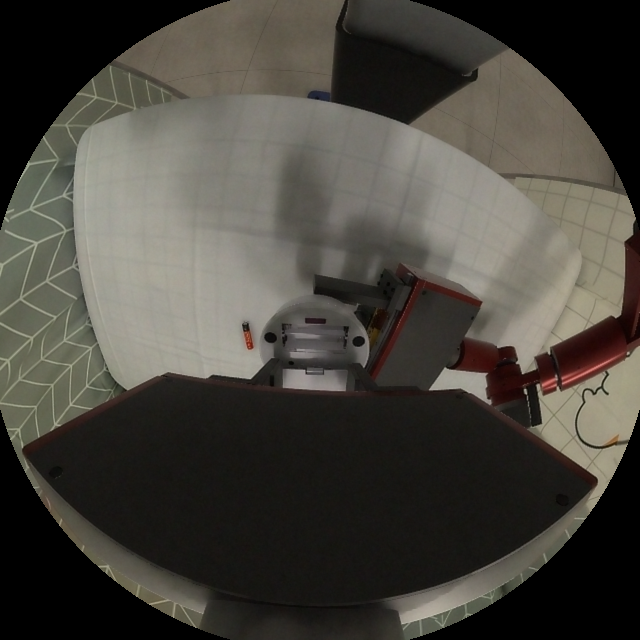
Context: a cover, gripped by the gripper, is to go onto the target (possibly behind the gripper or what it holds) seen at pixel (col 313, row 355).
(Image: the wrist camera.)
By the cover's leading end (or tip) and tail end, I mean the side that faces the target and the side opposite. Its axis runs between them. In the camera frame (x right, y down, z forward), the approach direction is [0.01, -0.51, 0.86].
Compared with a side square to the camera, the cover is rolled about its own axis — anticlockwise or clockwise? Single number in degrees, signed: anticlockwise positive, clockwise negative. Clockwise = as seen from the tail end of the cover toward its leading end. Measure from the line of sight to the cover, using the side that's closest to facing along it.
3

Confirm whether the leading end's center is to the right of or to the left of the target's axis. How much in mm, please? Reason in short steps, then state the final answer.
Leading end at (315, 368), target at (313, 355)
Gap along the axis ≈ 4.8 mm
Pushed straight on, it lands at (315, 364)
Its miss has a component of 1.9 px to the right
Scale that way ≈ 1.28 px/mm
Offset = 1.9 / 1.28 = 1.5 mm
Answer: right, 1.5 mm

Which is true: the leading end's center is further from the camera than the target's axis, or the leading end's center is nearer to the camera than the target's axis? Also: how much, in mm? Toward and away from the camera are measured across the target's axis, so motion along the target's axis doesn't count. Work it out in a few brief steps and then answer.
Leading end at (315, 368), target at (313, 355)
Gap along the axis ≈ 4.8 mm
Pushed straight on, it lands at (315, 364)
Its miss has a component of 9.0 px further from the camera
Scale that way ≈ 0.97 px/mm
Offset = 9.0 / 0.97 = 9.3 mm
Answer: further, 9.3 mm

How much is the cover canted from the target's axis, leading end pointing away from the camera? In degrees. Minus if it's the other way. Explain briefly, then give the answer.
If it were straight, the cover would be seen about 43° from end-on
It's seen about 30° from end-on
Its tail end leans 43 - 30 = 13° nearer to the camera, so its leading end points further from the camera
Answer: 13
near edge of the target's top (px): (316, 305)
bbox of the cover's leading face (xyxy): [307, 367, 322, 370]
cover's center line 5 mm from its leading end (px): (314, 372)
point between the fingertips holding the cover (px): (314, 378)
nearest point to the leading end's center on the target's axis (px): (313, 359)
